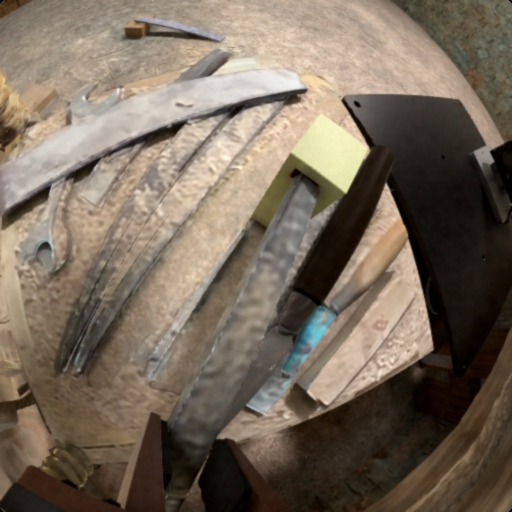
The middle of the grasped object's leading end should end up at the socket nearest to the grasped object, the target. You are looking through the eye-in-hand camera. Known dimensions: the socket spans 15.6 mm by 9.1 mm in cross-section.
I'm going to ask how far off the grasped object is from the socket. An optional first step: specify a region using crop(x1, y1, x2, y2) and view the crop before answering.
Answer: crop(240, 120, 370, 250)
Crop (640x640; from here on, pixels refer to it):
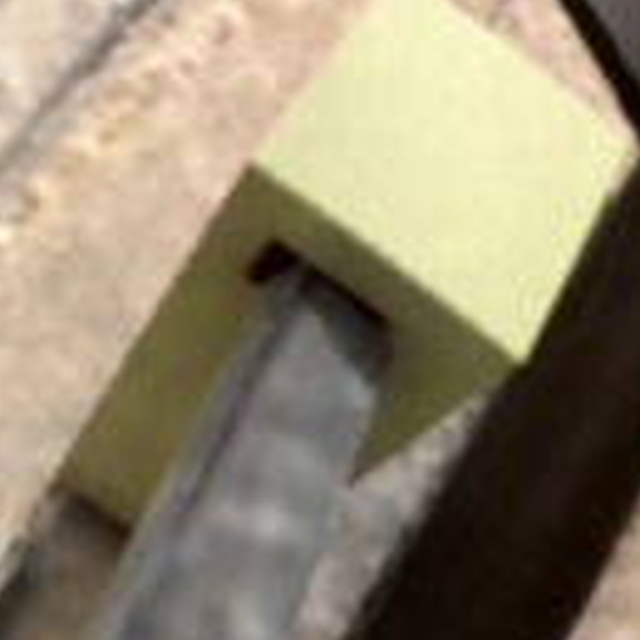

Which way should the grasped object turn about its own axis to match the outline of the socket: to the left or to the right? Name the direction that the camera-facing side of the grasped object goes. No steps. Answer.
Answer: left

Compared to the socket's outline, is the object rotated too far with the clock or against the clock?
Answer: with

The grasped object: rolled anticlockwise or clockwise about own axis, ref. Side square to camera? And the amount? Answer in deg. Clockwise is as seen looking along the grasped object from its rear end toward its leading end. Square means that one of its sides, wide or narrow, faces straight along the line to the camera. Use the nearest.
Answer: clockwise, 27°

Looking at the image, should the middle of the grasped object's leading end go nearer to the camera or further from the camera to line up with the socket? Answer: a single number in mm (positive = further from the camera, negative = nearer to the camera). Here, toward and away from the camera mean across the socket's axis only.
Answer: 0

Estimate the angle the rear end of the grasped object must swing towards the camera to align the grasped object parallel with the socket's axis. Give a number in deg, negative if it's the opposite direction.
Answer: -3

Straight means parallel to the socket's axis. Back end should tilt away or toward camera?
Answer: away

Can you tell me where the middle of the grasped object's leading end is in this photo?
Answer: (330, 311)

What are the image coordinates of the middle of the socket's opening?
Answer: (319, 300)

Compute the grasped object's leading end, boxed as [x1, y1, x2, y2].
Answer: [261, 258, 400, 360]

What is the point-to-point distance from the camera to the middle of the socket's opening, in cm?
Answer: 13.0 cm

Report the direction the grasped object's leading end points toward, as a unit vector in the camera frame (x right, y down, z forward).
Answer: [0.41, -0.86, 0.31]

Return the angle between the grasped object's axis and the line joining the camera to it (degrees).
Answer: 52°

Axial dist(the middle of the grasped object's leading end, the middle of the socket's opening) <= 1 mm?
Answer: yes

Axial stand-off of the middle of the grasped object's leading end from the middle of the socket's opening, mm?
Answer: 1 mm

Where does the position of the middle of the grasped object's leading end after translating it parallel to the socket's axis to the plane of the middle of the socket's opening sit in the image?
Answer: (333, 307)
